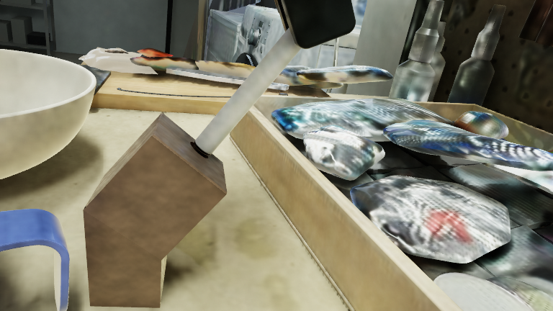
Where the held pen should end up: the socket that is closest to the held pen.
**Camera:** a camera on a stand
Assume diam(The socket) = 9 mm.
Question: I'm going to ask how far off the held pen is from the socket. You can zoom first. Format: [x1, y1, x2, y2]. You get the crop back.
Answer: [160, 90, 260, 190]
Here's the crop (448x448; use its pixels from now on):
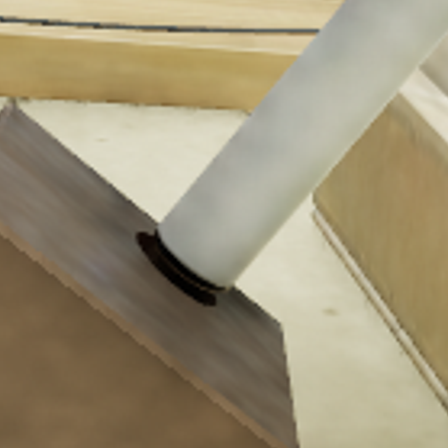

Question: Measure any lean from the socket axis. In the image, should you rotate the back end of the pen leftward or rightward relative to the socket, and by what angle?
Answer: Rightward, 3.5°

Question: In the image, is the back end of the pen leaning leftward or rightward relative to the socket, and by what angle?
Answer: Leftward, 3.5°

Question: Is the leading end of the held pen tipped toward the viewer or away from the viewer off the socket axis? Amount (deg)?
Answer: 2.5° away

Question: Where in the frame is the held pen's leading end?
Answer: (187,265)

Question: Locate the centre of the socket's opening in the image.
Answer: (176,268)

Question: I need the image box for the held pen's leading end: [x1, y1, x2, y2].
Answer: [148, 233, 225, 297]

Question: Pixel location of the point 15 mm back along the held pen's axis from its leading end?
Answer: (298,133)

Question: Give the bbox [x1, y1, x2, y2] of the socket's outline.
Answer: [136, 231, 217, 306]

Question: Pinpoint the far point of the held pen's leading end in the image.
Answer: (196,255)

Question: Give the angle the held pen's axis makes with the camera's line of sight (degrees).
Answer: 73.1

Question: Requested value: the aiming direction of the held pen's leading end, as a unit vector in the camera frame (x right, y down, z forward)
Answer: [-0.65, 0.73, 0.18]

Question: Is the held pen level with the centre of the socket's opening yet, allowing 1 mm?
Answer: yes

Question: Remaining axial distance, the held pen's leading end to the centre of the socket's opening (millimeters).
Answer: 0.8 mm

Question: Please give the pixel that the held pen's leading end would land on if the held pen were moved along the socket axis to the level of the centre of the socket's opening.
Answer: (181,271)

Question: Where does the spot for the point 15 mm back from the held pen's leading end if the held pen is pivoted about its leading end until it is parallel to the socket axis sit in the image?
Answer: (307,139)
